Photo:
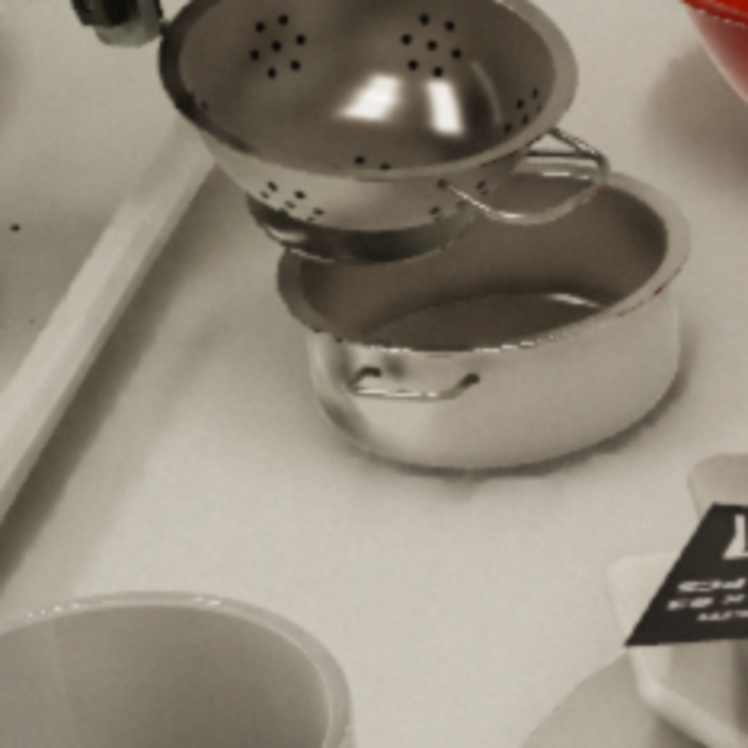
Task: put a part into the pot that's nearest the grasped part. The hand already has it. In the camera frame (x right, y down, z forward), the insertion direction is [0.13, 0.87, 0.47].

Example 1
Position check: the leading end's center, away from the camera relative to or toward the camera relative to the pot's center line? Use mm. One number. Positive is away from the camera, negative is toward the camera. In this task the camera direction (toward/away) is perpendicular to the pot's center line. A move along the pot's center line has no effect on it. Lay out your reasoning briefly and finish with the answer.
Leading end at (360, 199), pot at (482, 251)
Gap along the axis ≈ 7.4 mm
Pushed straight in, it lands at (364, 226)
Its miss has a component of 40.4 px away from the camera
Scale that way ≈ 1.8 px/mm
Offset = 40.4 / 1.8 = 22.4 mm
=> 22.4
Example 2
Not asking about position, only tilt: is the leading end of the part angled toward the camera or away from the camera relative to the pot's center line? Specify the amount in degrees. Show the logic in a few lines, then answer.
If it were straight, the part would be seen about 65° from end-on
It's seen about 55° from end-on
Its top leans 65 - 55 = 10° toward the camera, so its leading end points away from the camera
=> away, 10°
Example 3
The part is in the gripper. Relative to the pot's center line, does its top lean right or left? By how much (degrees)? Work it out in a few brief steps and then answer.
Leading end at (360, 199)
30 mm back along its center line: (366, 97)
If it were straight, that would be at (345, 88)
The difference has a component of 20.4 px right
At about 4.15 px/mm, that's 20.4 / 4.15 = 4.9 mm
Its top leans asin(4.9 / 30) = 9° that way, so its leading end points left
=> right, 9°
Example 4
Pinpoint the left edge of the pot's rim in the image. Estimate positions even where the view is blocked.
(295, 276)
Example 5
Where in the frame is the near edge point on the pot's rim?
(496, 339)
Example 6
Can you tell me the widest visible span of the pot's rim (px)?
376 px
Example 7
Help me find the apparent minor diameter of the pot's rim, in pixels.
167 px
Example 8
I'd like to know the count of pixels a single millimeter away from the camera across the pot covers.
1.9
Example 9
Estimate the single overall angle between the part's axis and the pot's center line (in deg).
14°
